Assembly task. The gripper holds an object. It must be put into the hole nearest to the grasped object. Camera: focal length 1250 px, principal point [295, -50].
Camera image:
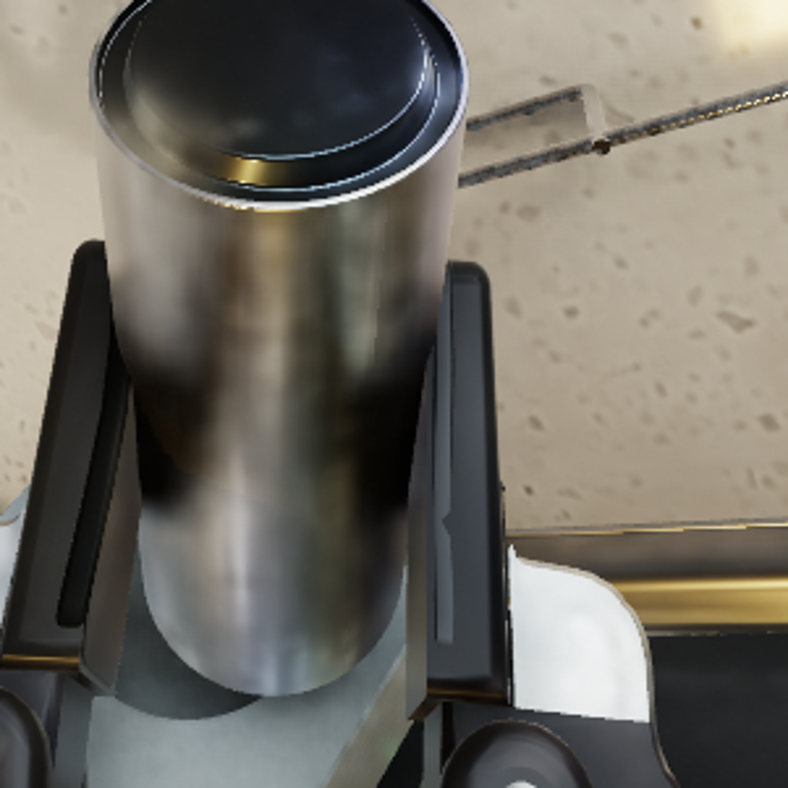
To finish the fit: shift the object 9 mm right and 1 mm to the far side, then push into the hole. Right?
Not yet. That move goes the wrong way. Shift the object 9 mm left and 1 mm to the far side. Then slide it straight in.
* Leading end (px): [273, 556]
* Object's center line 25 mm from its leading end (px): [274, 437]
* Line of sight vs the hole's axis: 27 deg
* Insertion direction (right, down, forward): [-0.02, 0.81, 0.59]
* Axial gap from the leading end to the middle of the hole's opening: 5 mm
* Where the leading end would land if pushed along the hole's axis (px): [272, 579]
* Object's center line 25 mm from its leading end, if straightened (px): [274, 435]
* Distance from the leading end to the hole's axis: 9 mm
